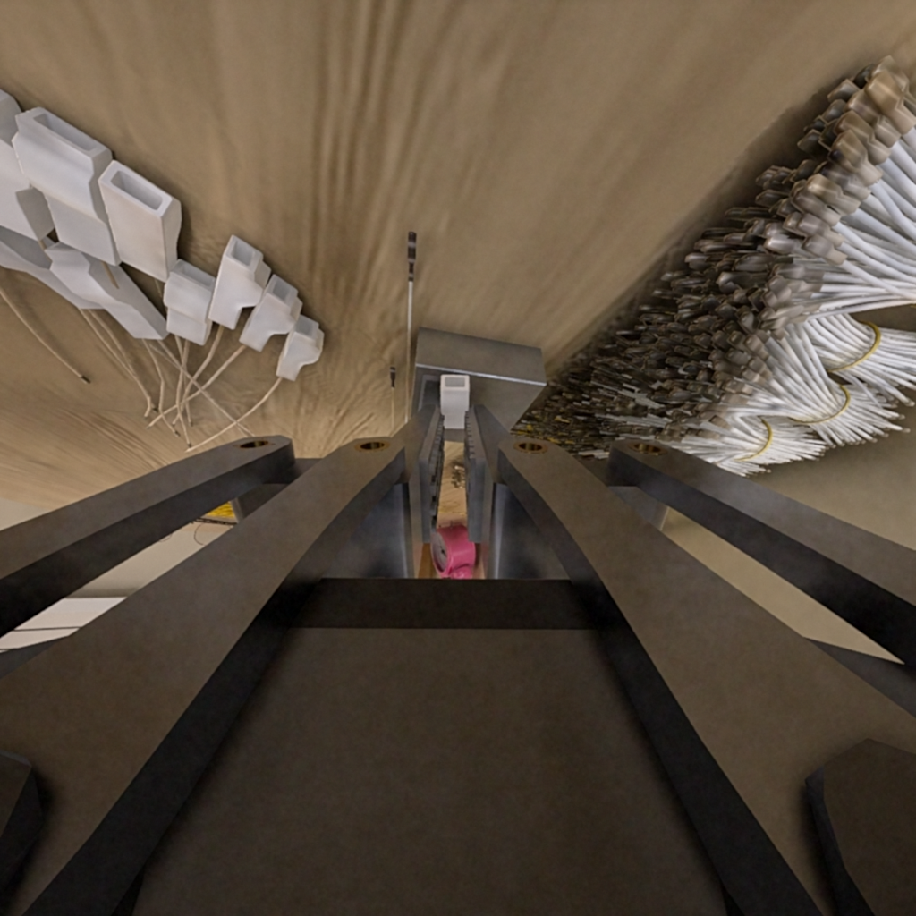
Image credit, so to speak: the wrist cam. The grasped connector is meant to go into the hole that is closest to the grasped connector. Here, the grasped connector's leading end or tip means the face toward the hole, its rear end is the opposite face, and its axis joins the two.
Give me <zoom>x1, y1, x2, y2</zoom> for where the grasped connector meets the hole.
<zoom>390, 280, 540, 430</zoom>
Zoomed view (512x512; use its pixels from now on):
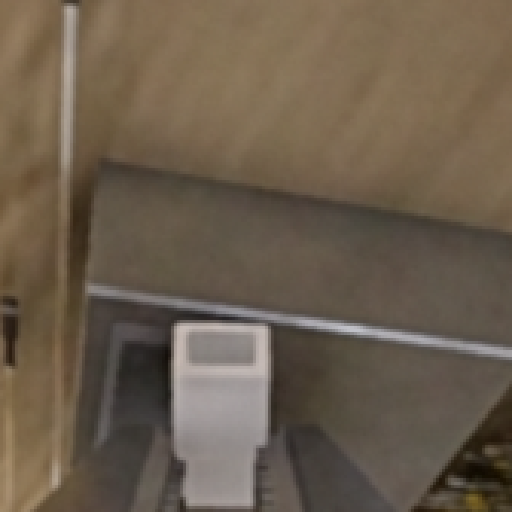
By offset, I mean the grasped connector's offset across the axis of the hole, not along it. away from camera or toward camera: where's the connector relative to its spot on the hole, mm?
toward camera, 10.5 mm
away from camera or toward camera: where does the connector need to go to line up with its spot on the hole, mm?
away from camera, 10.5 mm
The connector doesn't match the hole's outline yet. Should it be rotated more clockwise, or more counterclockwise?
It should be rotated more clockwise.
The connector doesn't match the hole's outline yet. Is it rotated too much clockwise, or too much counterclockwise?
It's rotated too much counterclockwise.
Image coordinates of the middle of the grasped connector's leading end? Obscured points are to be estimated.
(221, 400)
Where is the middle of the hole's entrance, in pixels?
(164, 425)
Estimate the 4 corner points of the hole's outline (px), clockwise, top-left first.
(121, 339), (245, 356), (197, 492), (99, 481)
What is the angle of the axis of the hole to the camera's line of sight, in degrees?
55.4
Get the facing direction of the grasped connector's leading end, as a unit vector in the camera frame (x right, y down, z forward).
[0.01, -0.91, 0.41]
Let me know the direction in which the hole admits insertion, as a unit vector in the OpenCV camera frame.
[0.00, -0.92, 0.40]
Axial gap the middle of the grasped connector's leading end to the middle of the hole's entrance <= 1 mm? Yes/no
no
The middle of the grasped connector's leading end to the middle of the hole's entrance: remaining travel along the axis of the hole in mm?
3.4 mm
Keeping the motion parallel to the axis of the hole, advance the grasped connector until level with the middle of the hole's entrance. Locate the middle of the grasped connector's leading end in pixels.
(221, 376)
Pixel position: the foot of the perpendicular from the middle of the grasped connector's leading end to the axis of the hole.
(163, 448)
